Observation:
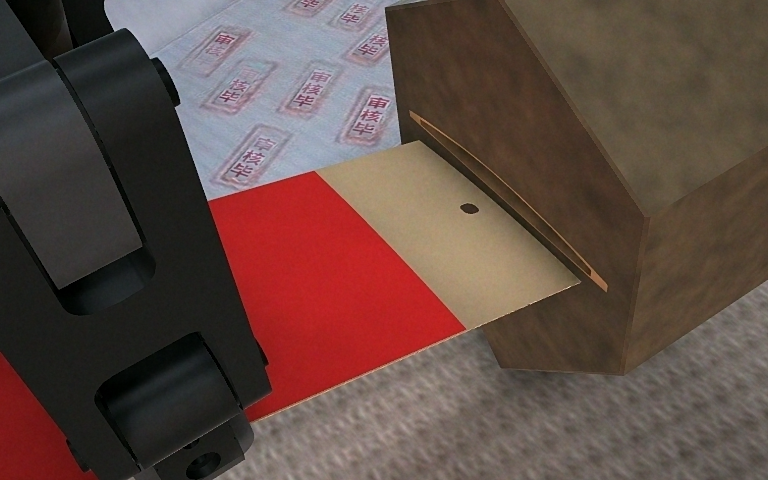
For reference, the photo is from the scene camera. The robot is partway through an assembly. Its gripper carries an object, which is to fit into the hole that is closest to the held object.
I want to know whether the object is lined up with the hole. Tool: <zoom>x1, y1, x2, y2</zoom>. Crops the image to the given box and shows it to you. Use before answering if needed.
<zoom>270, 10, 740, 480</zoom>
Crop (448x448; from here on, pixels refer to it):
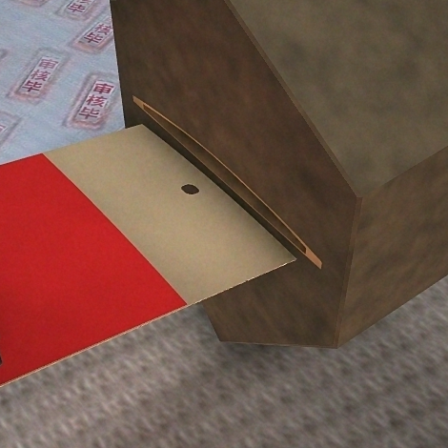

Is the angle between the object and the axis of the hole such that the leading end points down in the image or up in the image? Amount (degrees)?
8° down

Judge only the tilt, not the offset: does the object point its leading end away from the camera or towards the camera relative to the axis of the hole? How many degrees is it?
12° away

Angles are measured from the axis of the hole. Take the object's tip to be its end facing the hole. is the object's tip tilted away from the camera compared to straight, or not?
yes

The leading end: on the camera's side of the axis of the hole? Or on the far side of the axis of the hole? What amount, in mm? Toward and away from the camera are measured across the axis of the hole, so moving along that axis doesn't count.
3.9 mm to the far side

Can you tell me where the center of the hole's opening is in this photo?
(216, 166)

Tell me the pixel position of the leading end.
(213, 184)

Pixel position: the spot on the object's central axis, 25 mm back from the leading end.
(142, 208)

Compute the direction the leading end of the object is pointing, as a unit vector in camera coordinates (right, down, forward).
[0.83, -0.29, 0.47]

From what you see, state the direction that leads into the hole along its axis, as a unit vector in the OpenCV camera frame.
[0.84, -0.46, 0.30]

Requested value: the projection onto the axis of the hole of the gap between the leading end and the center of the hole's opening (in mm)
1.6

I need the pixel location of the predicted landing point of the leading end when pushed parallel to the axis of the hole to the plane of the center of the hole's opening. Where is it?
(218, 181)

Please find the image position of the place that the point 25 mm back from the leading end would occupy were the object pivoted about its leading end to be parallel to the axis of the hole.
(141, 224)
